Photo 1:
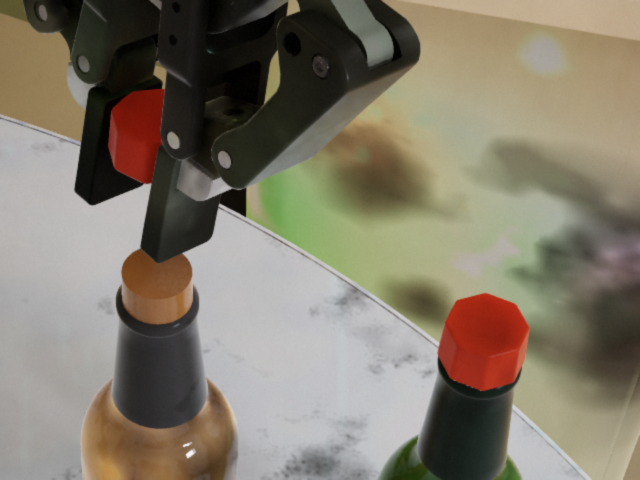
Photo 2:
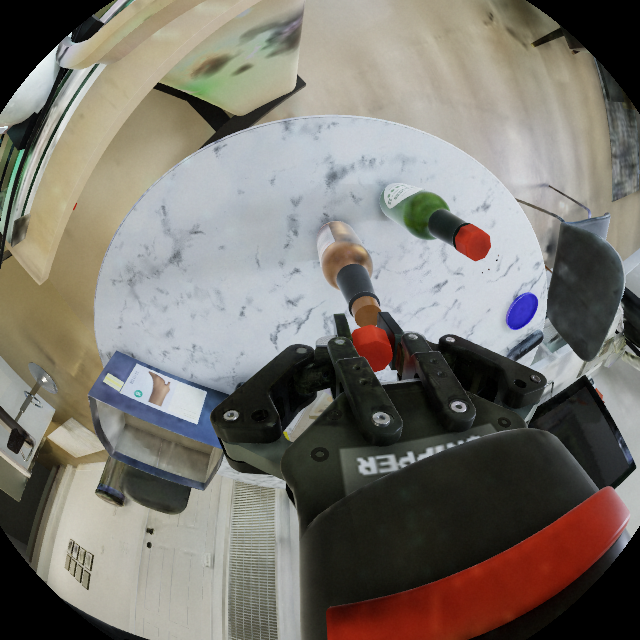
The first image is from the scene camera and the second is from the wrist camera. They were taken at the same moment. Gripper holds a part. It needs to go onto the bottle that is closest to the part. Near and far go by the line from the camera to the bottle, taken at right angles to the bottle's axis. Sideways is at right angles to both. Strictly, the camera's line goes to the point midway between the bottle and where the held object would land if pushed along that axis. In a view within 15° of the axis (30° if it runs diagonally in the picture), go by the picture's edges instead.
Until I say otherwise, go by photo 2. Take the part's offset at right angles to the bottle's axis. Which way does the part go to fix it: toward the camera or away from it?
Away from the camera, 9.5 mm.
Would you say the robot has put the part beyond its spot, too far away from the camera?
No
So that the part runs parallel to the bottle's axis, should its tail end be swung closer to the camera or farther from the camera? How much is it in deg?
farther, 4°
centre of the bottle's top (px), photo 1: (156, 271)
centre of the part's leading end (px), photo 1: (153, 153)
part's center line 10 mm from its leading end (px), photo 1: (155, 126)
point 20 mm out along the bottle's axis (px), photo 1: (156, 224)
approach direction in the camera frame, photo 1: [-0.06, 0.67, 0.74]
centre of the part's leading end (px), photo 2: (367, 342)
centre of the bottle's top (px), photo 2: (368, 316)
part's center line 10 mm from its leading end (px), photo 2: (370, 353)
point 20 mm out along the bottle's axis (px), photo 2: (375, 334)
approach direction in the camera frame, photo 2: [-0.07, -0.57, 0.82]
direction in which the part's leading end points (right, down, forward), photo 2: [-0.06, -0.50, 0.86]
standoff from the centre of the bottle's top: 35.8 mm
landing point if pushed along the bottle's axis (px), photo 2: (356, 309)
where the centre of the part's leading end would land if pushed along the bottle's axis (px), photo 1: (154, 241)
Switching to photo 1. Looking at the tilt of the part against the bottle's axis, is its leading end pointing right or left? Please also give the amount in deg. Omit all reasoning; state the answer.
left, 3°
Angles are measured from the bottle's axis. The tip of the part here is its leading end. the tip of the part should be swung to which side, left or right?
right
